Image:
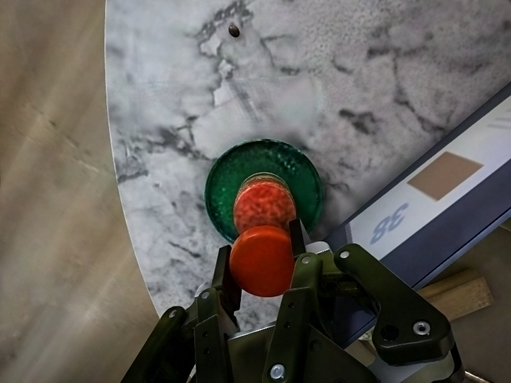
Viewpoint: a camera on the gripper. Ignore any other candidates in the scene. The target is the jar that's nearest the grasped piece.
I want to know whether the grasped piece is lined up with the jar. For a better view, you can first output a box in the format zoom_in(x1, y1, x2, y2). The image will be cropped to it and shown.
zoom_in(160, 130, 390, 360)
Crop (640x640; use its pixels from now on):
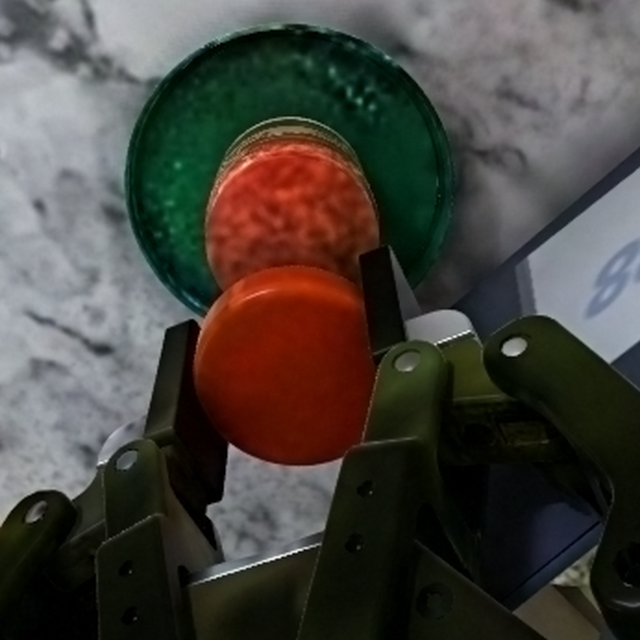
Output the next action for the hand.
Swing the grasped piece's back end 7° to the near side, pivoting on its leading end. Shift the grasped piece 2.2 mm left and 21.3 mm to the near side. Then guide it straight on.
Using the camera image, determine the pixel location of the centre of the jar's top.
(292, 243)
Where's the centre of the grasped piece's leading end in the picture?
(295, 356)
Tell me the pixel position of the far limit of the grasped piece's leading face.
(290, 440)
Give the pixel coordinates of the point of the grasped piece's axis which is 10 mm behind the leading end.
(293, 381)
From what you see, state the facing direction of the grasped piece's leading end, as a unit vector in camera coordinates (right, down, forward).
[0.07, -0.33, 0.94]
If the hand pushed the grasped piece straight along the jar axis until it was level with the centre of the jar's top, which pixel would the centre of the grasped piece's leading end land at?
(296, 332)
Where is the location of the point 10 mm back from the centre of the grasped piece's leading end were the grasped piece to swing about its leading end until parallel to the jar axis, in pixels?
(294, 376)
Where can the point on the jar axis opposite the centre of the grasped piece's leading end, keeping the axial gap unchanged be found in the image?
(291, 262)
